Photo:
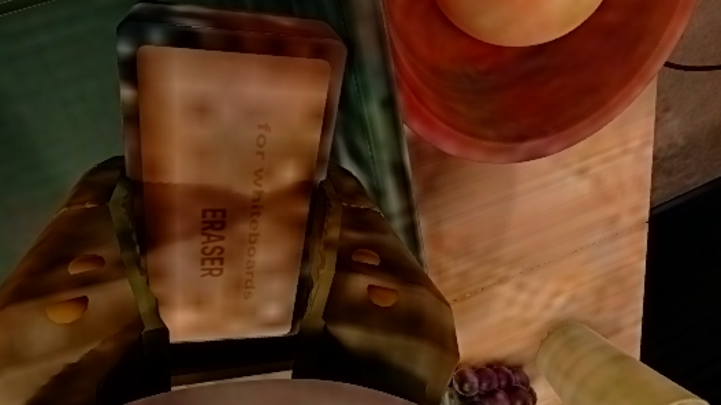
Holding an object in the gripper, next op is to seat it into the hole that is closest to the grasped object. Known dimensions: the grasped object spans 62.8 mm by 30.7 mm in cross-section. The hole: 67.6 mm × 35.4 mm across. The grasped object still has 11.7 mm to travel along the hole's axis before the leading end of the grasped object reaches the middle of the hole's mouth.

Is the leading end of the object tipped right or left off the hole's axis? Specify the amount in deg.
right, 0.8°
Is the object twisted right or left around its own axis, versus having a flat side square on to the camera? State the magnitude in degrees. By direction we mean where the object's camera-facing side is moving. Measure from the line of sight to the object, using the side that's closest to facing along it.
right, 2.7°
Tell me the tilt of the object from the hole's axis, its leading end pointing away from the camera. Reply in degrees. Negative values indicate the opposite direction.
-8.2
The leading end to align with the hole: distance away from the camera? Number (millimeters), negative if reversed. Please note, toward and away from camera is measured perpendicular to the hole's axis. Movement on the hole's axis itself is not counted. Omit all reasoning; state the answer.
2.2
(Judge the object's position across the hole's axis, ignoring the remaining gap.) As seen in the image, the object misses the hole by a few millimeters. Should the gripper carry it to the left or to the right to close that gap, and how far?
To the right, 4.0 mm
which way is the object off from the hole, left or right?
left
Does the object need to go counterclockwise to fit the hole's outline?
Yes
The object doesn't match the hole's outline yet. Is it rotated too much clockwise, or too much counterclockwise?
It's rotated too much clockwise.
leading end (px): (222, 311)
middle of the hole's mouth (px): (230, 323)
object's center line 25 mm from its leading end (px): (224, 267)
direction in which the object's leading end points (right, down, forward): [-0.14, 0.87, 0.47]
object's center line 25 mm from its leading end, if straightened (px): (224, 274)
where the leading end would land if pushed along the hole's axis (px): (221, 327)
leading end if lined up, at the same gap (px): (231, 307)
